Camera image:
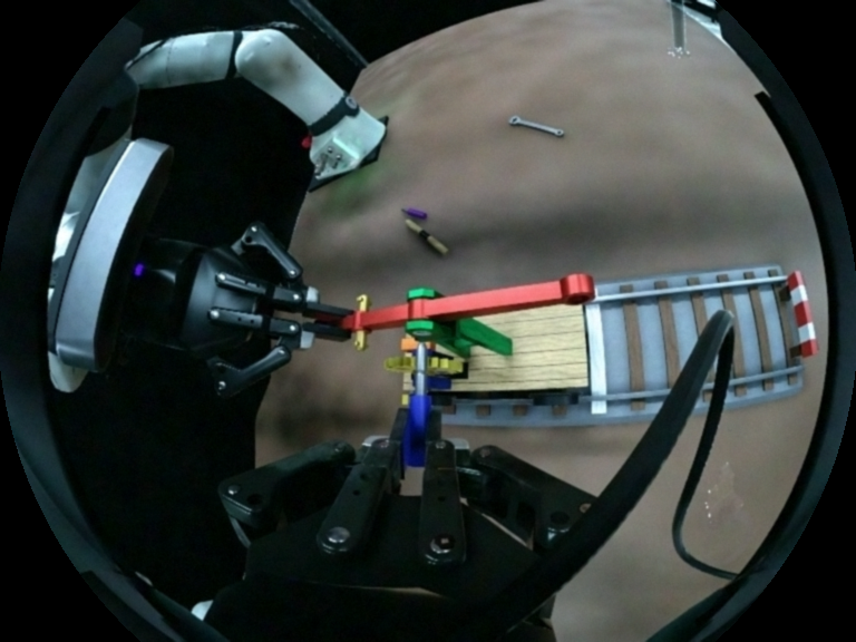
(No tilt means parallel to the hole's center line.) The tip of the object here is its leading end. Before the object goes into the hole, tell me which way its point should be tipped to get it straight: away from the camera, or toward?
Toward
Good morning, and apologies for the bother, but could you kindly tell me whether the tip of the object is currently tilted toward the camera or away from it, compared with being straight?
Away
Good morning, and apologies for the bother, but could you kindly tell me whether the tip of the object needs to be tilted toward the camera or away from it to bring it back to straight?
Toward
